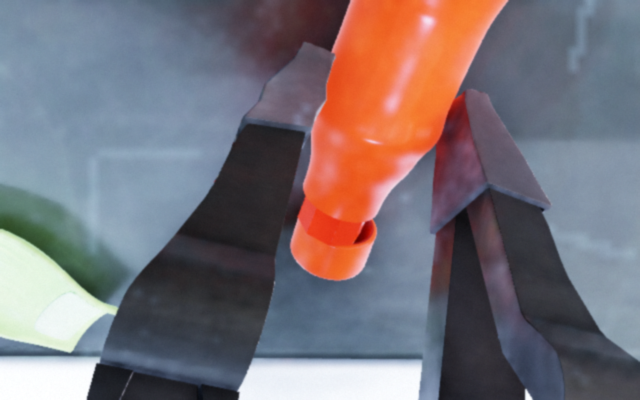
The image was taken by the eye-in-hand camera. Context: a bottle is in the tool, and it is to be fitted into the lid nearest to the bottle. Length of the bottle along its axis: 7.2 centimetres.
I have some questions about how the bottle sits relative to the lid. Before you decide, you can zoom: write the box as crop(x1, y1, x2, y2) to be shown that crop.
crop(190, 30, 470, 310)
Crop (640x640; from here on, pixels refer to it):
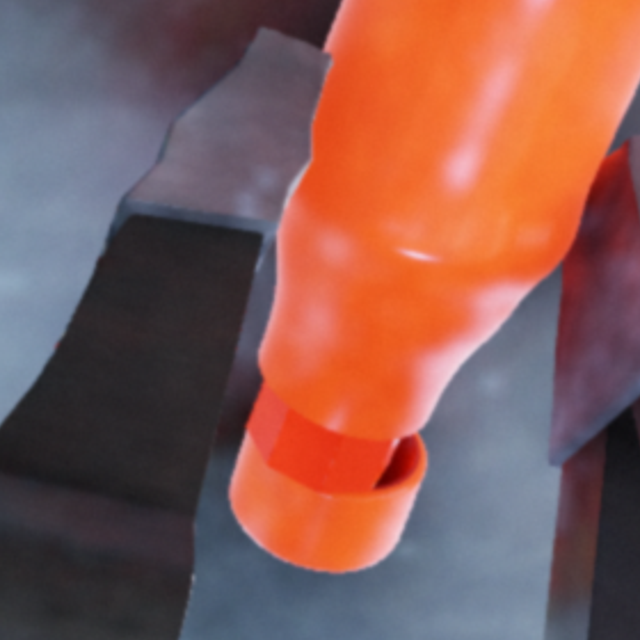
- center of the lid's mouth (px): [340, 435]
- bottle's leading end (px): [317, 446]
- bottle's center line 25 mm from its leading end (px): [398, 255]
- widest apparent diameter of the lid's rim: 157 px
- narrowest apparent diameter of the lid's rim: 92 px
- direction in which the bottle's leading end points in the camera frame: [-0.31, 0.77, 0.55]
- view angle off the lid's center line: 53°
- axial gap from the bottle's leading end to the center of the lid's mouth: 3.0 mm
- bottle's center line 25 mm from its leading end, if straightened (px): [383, 254]
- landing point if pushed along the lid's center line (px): [310, 467]

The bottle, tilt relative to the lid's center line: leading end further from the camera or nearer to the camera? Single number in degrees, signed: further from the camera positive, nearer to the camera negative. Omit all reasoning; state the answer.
-2

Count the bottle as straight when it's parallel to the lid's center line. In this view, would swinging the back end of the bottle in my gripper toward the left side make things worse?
No

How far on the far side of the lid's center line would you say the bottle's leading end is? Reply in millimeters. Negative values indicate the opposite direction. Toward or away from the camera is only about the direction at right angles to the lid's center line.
-7.4

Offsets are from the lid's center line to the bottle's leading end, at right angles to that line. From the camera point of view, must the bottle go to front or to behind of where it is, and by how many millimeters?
To behind, 7.4 mm
